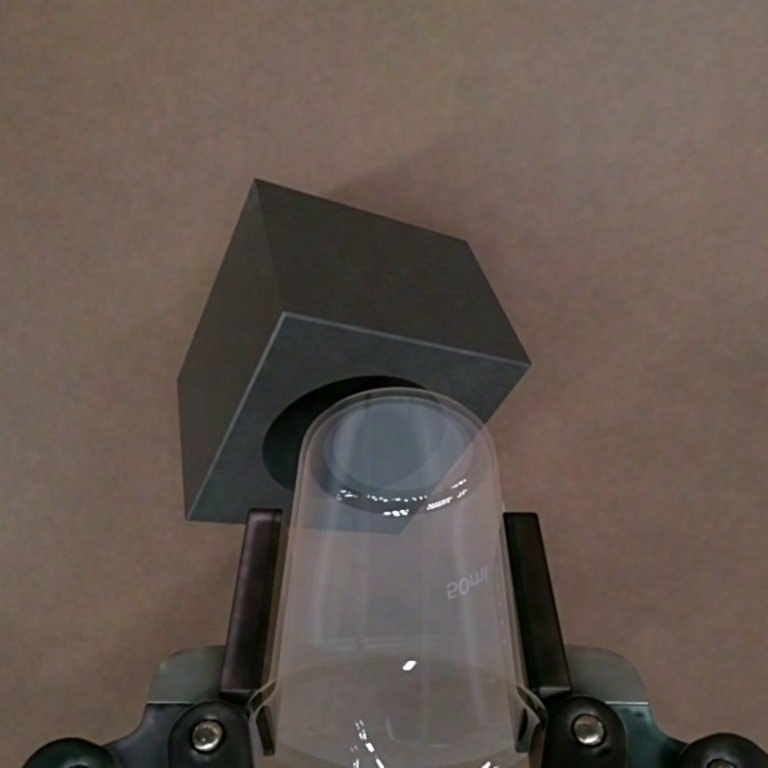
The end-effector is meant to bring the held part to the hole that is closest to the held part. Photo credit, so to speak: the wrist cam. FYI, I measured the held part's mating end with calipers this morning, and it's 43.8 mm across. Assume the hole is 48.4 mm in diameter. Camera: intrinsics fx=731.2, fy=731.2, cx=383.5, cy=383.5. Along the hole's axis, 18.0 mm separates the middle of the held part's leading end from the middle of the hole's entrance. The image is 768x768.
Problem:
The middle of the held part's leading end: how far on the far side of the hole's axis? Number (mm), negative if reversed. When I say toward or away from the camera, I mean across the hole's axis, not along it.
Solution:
-17

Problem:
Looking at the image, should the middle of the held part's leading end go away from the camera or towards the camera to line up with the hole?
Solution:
away

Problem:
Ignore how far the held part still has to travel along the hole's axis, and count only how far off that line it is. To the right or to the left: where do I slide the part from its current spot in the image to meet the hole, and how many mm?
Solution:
To the left, 9 mm

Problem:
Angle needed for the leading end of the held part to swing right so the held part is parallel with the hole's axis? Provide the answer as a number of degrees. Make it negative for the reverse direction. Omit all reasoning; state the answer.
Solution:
-14.0

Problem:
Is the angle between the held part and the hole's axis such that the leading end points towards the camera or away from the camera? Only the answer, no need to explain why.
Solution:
away

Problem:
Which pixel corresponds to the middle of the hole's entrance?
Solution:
(356, 442)

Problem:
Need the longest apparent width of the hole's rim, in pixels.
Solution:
187 px

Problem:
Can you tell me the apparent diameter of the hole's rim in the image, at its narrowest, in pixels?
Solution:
116 px

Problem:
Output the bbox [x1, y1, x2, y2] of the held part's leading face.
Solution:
[307, 383, 489, 502]

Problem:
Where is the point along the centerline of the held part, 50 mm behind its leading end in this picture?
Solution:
(395, 661)

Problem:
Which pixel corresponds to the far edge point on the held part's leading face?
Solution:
(410, 502)

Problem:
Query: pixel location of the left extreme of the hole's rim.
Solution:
(265, 468)

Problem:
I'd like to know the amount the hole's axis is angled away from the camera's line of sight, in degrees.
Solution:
51.8°

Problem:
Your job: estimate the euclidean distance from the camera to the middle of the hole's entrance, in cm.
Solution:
19.1 cm

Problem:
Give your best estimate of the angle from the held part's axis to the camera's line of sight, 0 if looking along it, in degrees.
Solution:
49.1°

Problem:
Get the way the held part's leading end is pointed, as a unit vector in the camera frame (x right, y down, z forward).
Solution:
[0.02, -0.70, 0.72]

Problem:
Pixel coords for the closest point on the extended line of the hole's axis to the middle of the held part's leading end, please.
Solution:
(371, 498)

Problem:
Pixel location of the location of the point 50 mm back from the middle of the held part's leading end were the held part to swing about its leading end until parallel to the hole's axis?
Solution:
(465, 659)

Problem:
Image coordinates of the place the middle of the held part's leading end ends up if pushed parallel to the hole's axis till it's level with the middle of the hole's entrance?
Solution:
(380, 391)

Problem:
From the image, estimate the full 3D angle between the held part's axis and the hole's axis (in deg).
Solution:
14.9°
